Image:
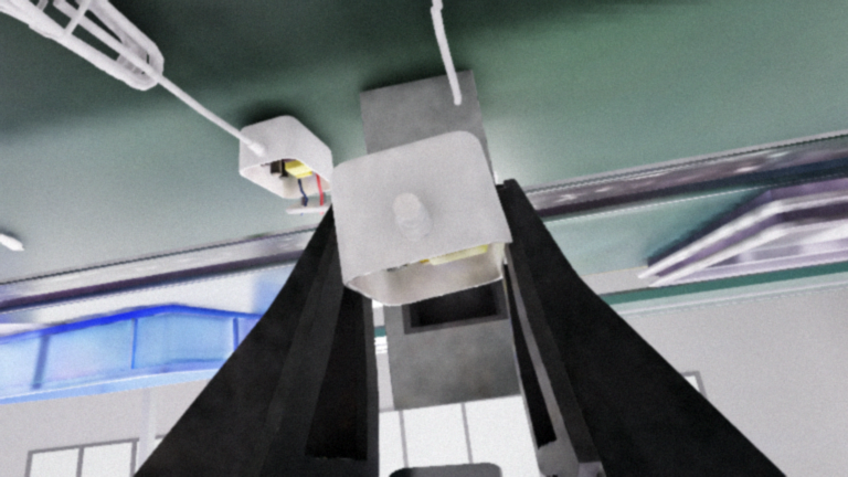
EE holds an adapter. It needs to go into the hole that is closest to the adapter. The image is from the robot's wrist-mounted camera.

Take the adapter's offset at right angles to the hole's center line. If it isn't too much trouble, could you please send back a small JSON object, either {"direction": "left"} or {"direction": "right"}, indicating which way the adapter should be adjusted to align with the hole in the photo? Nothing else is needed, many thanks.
{"direction": "right"}
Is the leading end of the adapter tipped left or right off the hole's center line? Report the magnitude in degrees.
Right, 0.4 degrees
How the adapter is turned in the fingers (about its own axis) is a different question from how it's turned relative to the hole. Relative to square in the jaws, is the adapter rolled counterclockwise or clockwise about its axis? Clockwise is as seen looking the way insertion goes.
Counterclockwise
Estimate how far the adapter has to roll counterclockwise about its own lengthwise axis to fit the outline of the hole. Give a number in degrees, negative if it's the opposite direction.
-4.8
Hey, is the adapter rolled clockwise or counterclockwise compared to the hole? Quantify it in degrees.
Counterclockwise, 4.8 degrees
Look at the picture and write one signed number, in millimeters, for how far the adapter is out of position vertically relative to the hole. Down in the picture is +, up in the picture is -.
-2.2 mm
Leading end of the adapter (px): (437, 255)
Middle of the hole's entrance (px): (450, 288)
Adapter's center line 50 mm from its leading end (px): (408, 195)
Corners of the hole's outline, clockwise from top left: (403, 264), (488, 249), (501, 314), (411, 327)
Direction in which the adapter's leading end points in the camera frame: [0.14, 0.26, 0.96]
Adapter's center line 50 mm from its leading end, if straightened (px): (410, 191)
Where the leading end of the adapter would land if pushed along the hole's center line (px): (448, 283)
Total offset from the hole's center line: 0.0024 m
